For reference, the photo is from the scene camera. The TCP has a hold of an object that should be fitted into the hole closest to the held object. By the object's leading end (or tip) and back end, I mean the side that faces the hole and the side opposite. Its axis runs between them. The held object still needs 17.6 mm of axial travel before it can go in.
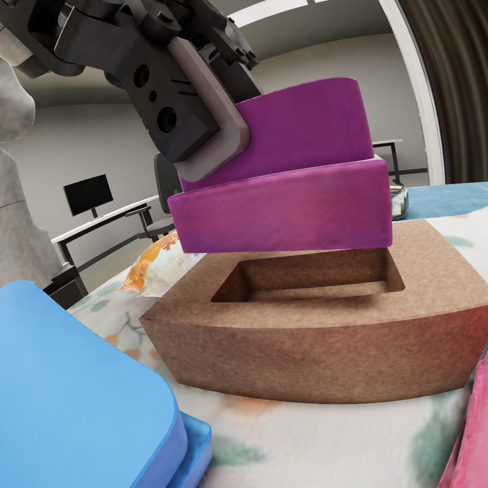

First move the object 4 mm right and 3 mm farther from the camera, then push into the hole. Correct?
Not yet. Twist the object 8° counterclockwise, as seen from its back end. Then make that move, and push it straight in.
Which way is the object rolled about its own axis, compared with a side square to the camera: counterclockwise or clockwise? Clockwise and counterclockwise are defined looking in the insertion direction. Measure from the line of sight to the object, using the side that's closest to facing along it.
Clockwise
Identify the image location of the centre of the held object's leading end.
(286, 231)
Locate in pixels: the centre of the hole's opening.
(306, 273)
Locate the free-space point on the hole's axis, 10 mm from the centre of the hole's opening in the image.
(301, 247)
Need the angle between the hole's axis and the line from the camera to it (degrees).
61
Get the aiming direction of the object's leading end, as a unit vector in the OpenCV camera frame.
[0.23, 0.92, 0.32]
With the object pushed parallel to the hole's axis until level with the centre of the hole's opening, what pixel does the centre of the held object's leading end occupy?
(295, 278)
